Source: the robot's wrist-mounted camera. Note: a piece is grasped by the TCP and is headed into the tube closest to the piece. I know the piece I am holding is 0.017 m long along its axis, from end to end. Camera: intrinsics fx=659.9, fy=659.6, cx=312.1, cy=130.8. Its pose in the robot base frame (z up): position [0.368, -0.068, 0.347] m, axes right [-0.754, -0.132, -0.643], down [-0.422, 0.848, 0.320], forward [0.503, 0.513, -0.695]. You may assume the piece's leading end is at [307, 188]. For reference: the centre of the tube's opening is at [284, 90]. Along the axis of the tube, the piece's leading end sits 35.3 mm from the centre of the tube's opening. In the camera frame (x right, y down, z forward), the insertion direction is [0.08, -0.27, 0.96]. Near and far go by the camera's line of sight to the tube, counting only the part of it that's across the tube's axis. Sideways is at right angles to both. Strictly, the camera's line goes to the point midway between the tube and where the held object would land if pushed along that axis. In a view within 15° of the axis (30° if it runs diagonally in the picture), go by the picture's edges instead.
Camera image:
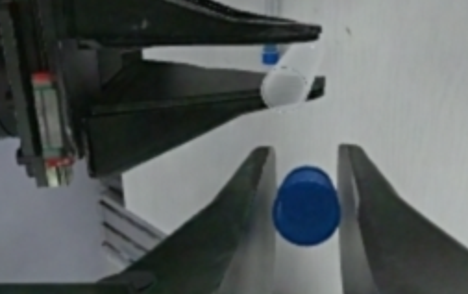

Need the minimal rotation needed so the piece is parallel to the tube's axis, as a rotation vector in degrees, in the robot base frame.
[-4, 4, -2]

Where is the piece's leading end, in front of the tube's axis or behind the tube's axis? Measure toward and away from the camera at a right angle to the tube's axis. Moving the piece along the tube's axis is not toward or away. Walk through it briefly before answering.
Leading end at [307, 188], tube at [284, 90]
Gap along the axis ≈ 35.3 mm
Pushed straight in, it lands at [319, 141]
Its miss has a component of 34.4 px away from the viewer
Scale that way ≈ 3.7 px/mm
Offset = 34.4 / 3.7 = 9.3 mm
=> Behind

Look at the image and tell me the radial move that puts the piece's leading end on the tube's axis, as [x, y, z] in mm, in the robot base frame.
[11.1, -11.6, 3.6]

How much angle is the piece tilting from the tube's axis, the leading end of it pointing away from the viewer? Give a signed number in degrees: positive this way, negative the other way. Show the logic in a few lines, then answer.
Leading end at [307, 188]
10 mm back along its center line: [307, 203]
If it were straight, that would be at [303, 206]
The difference has a component of 4.3 px toward the viewer
At about 4.73 px/mm, that's 4.3 / 4.73 = 0.9 mm
Its back end leans asin(0.9 / 10) = 5° that way, so its leading end points away from the viewer
=> 5

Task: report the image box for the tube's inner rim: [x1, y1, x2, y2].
[262, 68, 306, 112]

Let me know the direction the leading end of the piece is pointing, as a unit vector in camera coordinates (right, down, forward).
[0.01, -0.20, 0.98]
